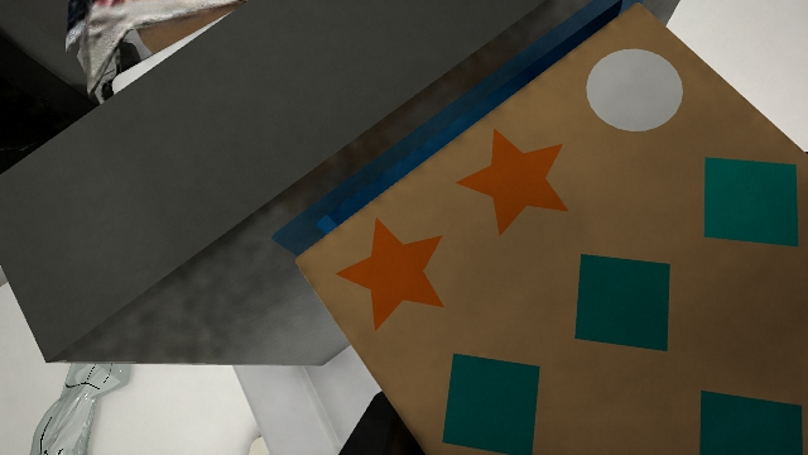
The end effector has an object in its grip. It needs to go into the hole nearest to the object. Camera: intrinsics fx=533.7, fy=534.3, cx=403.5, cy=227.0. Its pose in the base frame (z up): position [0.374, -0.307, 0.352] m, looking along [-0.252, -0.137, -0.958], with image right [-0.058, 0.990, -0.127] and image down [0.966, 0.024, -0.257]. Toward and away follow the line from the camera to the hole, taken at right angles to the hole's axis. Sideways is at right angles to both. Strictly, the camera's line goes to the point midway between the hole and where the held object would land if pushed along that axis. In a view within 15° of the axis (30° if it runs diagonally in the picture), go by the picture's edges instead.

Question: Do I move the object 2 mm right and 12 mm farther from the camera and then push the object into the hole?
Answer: Yes. It's already straight, so go ahead.

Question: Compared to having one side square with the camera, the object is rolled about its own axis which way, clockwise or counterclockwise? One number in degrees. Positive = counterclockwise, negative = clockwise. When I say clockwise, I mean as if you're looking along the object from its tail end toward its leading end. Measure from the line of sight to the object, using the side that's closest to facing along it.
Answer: -11

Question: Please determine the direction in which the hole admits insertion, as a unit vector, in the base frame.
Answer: [-0.78, -0.63, 0.00]

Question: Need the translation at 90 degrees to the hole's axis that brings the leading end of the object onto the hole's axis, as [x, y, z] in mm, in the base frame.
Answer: [-3.1, 3.8, -11.1]

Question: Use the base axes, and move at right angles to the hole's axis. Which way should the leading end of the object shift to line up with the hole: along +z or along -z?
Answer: -z

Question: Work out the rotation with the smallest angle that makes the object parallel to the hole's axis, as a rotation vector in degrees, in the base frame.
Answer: [0, 0, 0]

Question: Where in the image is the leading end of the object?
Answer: (470, 191)

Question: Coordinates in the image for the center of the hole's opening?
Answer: (473, 176)

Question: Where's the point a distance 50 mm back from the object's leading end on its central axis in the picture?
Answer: (667, 429)

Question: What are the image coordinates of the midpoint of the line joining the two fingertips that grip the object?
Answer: (574, 317)

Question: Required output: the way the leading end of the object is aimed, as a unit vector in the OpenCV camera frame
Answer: [-0.58, -0.76, 0.28]

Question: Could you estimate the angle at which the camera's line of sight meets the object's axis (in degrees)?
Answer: 75°

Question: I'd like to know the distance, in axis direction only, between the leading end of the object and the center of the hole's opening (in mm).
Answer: 5 mm

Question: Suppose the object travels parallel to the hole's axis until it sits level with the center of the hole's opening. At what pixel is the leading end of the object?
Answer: (452, 170)
